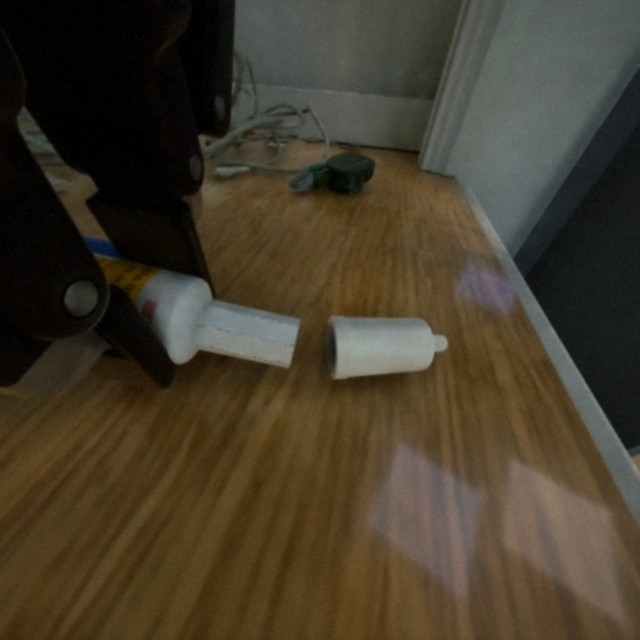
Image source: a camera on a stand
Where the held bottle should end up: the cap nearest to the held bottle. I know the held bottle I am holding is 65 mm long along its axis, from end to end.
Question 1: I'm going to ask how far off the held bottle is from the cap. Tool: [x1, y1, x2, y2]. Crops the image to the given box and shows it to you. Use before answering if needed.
[120, 150, 440, 470]
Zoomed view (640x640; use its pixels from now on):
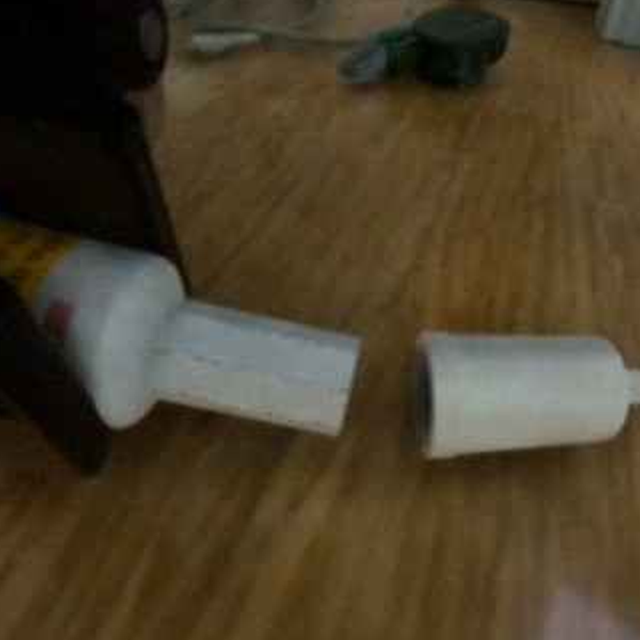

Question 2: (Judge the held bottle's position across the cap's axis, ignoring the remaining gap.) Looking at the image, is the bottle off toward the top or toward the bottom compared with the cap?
It's off toward the top of the image.

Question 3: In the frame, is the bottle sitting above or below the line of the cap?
Above

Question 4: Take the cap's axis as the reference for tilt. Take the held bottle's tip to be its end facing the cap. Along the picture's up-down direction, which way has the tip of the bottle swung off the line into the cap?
Downward
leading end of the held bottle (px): [349, 387]
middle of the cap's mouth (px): [422, 394]
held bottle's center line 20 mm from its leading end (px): [215, 358]
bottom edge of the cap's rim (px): [424, 448]
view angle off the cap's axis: 81 degrees
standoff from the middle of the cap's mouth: 11 mm
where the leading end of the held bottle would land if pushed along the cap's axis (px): [424, 384]
